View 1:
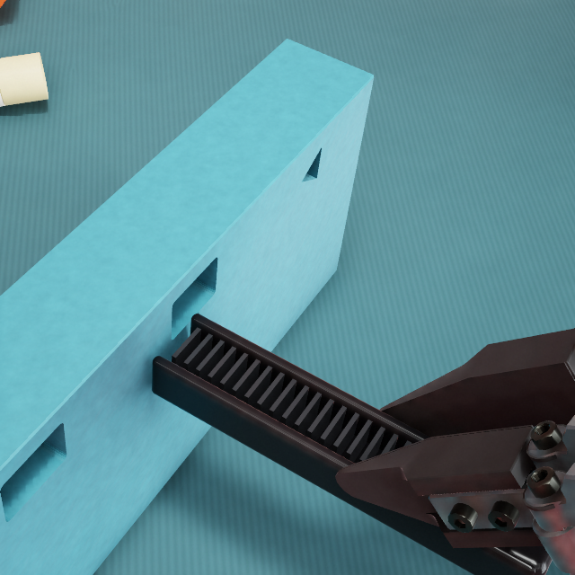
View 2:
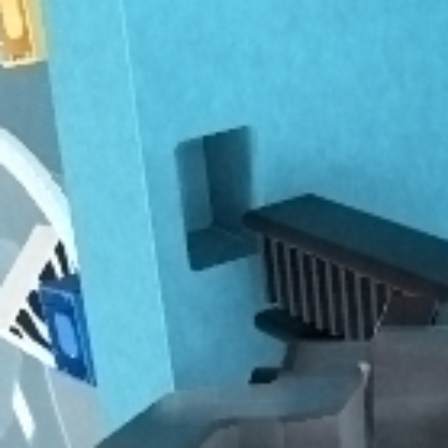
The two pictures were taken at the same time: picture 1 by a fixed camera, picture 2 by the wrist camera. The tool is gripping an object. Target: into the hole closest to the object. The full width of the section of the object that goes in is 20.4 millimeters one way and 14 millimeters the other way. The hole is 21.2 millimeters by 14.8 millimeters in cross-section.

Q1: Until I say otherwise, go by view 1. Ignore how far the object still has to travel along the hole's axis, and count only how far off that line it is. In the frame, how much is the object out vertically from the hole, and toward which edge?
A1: 14.8 mm, toward the bottom edge
